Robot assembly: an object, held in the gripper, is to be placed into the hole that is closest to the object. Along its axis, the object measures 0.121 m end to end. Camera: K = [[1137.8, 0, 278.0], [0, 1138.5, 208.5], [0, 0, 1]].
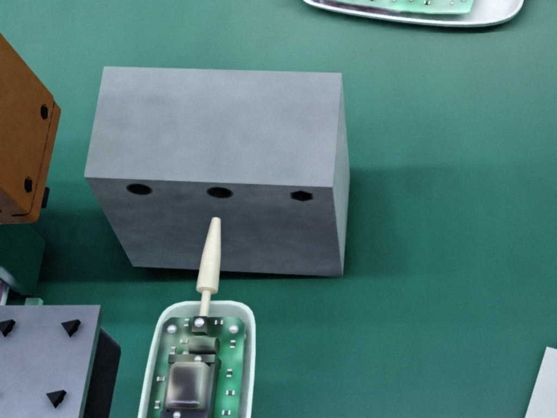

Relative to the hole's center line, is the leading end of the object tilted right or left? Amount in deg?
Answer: 0°
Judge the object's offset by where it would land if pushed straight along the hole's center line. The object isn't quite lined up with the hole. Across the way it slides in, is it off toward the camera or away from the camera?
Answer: toward
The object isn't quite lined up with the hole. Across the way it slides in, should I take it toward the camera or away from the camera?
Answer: away
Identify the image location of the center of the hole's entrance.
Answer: (219, 192)
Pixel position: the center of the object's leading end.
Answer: (216, 219)
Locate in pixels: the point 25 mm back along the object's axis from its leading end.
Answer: (206, 292)
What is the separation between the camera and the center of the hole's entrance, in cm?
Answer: 37.0 cm
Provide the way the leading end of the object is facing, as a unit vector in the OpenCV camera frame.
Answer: [0.10, -0.90, 0.42]
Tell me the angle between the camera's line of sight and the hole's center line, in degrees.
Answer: 65
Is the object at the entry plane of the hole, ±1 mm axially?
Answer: No
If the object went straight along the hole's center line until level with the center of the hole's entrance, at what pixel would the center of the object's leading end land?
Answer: (219, 190)
